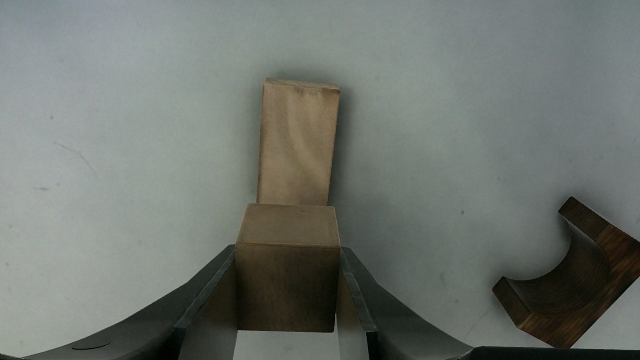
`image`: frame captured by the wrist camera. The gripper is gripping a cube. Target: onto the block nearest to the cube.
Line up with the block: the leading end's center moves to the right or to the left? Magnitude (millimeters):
0 mm
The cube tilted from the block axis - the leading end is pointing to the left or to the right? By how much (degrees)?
0°
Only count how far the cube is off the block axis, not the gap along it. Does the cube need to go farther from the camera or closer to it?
Closer to the camera, by 5 mm.
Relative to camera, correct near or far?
Near
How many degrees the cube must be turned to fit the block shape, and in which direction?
2° clockwise
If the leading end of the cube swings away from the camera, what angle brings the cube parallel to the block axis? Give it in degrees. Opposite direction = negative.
-1
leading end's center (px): (289, 242)
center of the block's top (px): (292, 193)
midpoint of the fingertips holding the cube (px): (288, 238)
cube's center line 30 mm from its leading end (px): (286, 290)
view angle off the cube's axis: 28°
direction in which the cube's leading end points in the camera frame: [-0.03, -0.34, 0.94]
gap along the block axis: 33 mm
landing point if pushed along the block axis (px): (291, 204)
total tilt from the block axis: 1°
